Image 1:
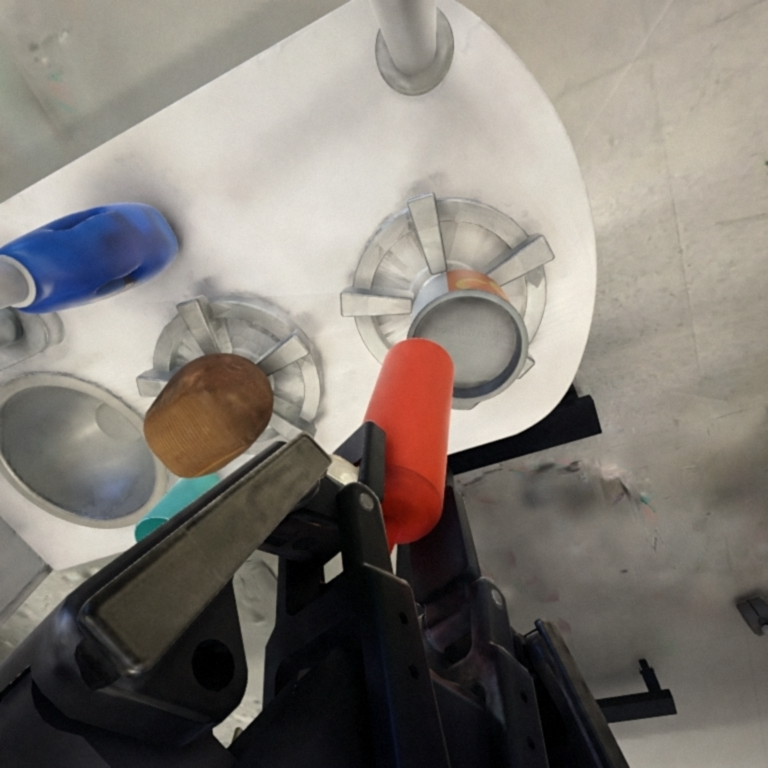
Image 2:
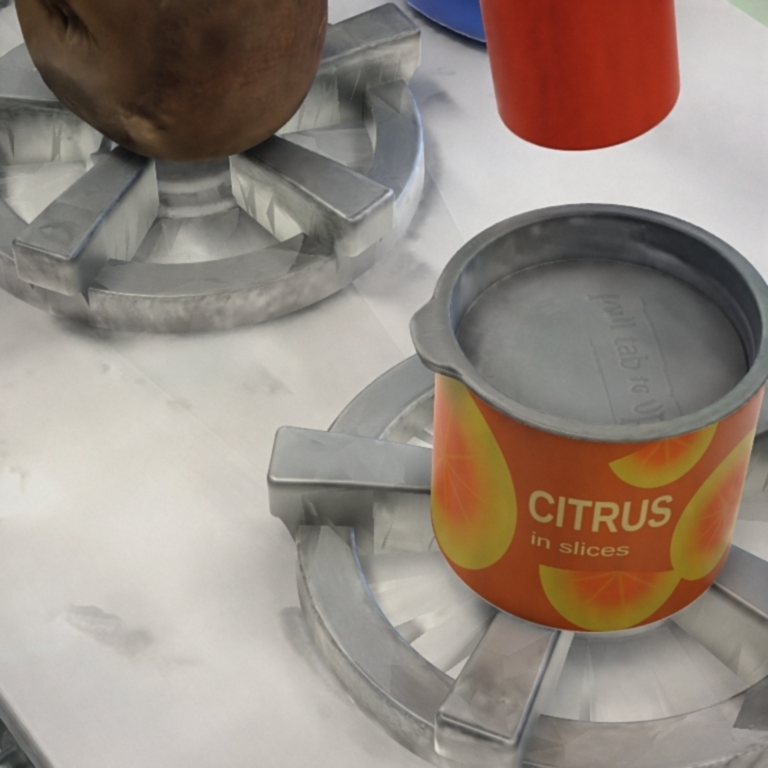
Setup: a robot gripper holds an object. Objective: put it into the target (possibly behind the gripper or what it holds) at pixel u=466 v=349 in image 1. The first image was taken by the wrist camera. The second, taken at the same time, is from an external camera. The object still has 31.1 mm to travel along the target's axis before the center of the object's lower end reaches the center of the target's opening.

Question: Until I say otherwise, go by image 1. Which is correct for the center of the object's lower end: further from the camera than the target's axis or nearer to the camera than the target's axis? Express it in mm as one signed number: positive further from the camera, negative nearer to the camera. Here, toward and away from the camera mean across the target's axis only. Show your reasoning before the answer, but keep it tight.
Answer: Image 1: leading end at (418, 367), target at (466, 349)
Image 2: leading end at (588, 101), target at (605, 314)
Let g be the gap along the axis, d the offset away from image 1's camera, and s the offset to the right in image 1
s ≈ -24.8 mm
In image 1 it looks 3.4 mm out along the axis: 0.38 g + 0.92 d + 0.12 s = 3.4
In image 2 it looks 39.3 mm out along the axis: 0.73 g - 0.35 d - 0.59 s = 39.3
Solving: g = 31.0 mm, d = -5.9 mm
Final answer: -5.9

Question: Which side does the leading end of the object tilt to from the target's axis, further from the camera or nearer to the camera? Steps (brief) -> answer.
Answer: Leading end at (418, 367)
50 mm back along its center line: (404, 436)
If it were straight, that would be at (417, 421)
The difference has a component of 14.9 px further from the camera
At about 2.22 px/mm, that's 14.9 / 2.22 = 6.7 mm
Its rear end leans asin(6.7 / 50) = 8° that way, so its leading end points nearer to the camera
Final answer: Nearer

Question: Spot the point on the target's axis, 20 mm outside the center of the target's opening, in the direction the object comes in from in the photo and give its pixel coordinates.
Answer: (469, 364)

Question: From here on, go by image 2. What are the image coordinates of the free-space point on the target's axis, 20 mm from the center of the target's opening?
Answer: (614, 234)

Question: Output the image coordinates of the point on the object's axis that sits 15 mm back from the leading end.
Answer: (580, 32)

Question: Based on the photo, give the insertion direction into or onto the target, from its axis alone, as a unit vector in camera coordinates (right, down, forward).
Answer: [0.00, 0.70, 0.72]

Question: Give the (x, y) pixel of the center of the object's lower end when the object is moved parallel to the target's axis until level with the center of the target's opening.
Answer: (576, 226)

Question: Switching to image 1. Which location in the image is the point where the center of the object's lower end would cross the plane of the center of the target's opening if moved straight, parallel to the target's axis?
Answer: (419, 344)

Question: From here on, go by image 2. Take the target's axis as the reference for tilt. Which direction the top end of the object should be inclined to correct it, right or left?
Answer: It should be inclined to the right.
